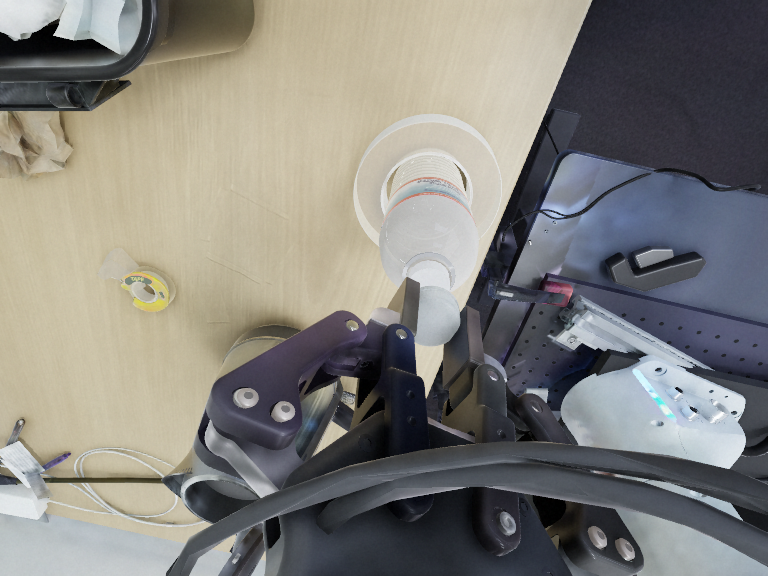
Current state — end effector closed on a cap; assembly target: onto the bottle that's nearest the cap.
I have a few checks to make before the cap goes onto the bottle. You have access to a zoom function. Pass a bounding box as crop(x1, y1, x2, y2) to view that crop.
crop(380, 250, 480, 350)
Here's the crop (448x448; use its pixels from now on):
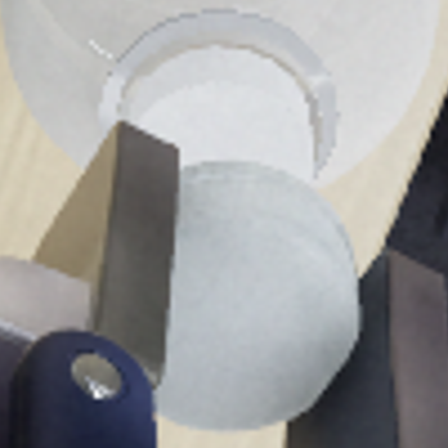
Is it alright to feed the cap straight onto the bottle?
Not yet. Swing the cap's rear end 3.0° away from the viewer, pivoting on its leading end. Shift the cap 2.1 mm toward the viewer. Then guide it straight on.
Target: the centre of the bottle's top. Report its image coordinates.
(219, 165)
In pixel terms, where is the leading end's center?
(224, 273)
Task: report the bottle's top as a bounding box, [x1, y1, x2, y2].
[124, 82, 313, 244]
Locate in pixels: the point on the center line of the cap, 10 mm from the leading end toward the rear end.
(227, 323)
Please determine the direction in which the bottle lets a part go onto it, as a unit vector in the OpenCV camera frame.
[0.09, -0.51, 0.86]
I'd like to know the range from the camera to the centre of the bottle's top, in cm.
20.9 cm
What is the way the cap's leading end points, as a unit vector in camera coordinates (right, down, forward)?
[0.07, -0.46, 0.88]
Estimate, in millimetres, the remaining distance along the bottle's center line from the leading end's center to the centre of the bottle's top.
19.5 mm
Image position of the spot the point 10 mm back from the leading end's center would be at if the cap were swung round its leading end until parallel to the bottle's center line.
(225, 327)
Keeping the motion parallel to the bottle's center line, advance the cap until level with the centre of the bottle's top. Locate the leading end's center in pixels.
(222, 181)
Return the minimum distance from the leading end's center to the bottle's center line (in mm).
2.2 mm
